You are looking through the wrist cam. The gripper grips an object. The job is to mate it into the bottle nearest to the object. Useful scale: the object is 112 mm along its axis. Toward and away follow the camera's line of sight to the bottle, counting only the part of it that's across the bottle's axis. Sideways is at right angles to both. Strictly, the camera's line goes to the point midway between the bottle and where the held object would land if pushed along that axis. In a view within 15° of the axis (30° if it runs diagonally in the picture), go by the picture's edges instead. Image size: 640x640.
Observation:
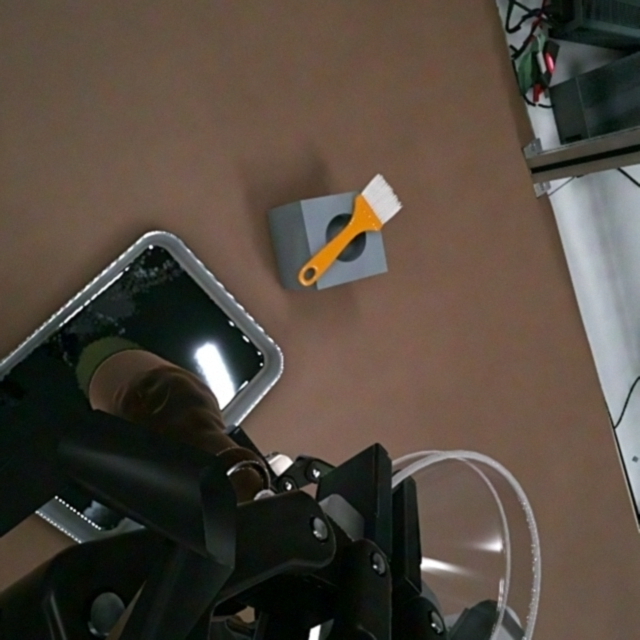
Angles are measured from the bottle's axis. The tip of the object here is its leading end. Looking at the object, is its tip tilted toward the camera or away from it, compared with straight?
toward
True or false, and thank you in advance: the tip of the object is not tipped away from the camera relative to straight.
True
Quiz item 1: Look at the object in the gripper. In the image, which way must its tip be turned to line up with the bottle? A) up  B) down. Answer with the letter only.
A
